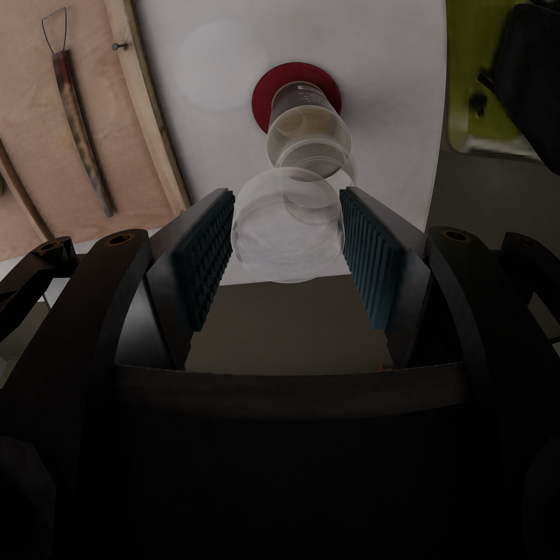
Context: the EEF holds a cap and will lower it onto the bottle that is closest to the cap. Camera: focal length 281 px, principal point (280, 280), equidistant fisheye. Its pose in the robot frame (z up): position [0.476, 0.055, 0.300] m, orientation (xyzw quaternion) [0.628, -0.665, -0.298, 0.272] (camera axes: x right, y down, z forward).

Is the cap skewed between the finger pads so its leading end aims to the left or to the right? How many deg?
Right, 1°

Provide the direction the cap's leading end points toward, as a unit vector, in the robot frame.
[0.00, -0.01, -1.00]

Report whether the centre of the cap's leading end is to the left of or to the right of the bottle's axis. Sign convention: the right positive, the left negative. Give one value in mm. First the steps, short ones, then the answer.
Leading end at (287, 213), bottle at (319, 193)
Gap along the axis ≈ 16.2 mm
Pushed straight on, it lands at (287, 193)
Its miss has a component of 31.5 px to the left
Scale that way ≈ 2.26 px/mm
Offset = 31.5 / 2.26 = 13.9 mm
So: -13.9

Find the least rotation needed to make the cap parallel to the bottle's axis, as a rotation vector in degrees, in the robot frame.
[1, 0, 0]

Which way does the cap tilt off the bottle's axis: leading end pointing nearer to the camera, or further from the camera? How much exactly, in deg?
0°

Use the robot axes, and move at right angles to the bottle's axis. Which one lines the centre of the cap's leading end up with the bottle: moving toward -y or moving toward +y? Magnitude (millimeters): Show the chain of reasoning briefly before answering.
Move to the right ≈ 13.9 mm, along [0.08, -1.00, 0.00]
Move further from the camera ≈ 1.9 mm, along [-1.00, -0.08, 0.00]
y: 13.9 × -1.0 + 1.9 × -0.08 = -14.1 mm
So: -y, 14.1 mm

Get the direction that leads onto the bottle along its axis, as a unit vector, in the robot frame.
[0.00, 0.00, -1.00]

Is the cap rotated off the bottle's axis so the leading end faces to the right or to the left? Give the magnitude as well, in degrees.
Right, 1°

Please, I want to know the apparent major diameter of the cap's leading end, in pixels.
106 px

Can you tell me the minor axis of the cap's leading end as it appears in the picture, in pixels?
87 px

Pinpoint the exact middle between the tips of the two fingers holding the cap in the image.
(287, 215)

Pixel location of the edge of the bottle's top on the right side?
(356, 191)

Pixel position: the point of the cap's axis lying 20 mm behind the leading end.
(287, 246)

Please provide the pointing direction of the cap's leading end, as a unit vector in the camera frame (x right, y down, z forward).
[0.03, -0.74, 0.67]

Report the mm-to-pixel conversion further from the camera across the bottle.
1.9

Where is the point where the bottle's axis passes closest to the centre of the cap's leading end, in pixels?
(323, 214)
